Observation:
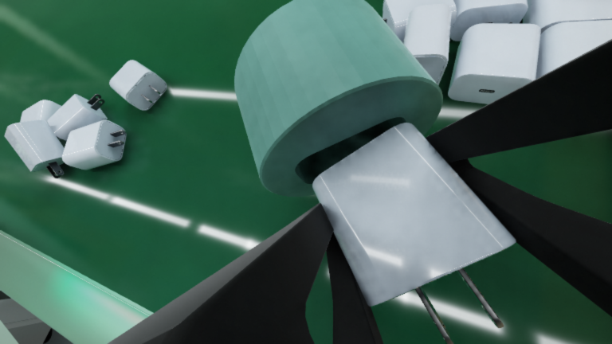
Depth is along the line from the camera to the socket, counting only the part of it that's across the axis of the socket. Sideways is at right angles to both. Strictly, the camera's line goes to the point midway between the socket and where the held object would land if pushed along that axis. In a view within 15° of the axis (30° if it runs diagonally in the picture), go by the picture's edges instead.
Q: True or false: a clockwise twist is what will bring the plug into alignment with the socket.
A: True

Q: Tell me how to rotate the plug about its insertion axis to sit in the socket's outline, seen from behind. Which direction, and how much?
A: Clockwise, 11 degrees

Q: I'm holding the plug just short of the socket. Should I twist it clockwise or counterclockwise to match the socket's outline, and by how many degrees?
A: Clockwise, 11 degrees.

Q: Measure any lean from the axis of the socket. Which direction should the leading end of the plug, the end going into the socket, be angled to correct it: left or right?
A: right

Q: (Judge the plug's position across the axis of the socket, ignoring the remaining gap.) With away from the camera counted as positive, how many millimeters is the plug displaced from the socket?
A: 1.7 mm

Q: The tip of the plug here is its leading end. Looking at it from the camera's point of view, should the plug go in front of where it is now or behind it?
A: front

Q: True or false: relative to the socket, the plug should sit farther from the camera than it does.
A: False

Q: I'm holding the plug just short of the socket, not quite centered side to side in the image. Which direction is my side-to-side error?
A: Rightward.

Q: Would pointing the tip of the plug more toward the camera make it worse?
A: No
